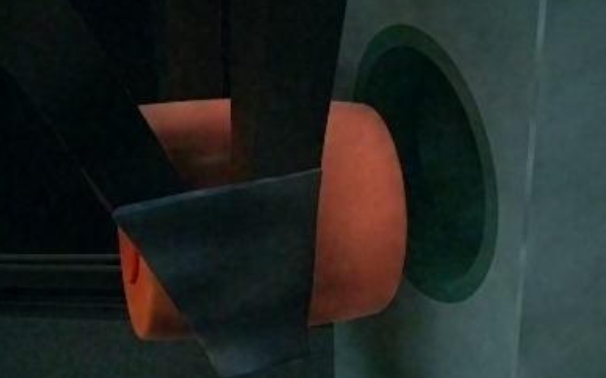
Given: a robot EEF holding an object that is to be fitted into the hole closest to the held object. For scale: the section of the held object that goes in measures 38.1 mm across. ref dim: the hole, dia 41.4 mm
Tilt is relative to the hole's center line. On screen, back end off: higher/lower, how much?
Higher, 10°

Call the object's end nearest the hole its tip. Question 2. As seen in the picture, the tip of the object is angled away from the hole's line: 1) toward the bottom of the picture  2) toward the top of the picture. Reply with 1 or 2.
1

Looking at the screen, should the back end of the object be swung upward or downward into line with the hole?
downward

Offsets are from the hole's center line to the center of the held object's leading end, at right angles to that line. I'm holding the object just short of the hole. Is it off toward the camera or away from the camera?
It's off away from the camera.

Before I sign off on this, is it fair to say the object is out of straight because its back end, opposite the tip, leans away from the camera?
Yes

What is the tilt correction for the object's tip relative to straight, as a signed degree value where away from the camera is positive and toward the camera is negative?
+4°

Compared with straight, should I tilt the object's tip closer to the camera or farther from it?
Farther from the camera.

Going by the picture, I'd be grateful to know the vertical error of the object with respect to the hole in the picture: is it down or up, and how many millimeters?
Down, 5.0 mm

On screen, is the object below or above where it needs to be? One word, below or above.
below
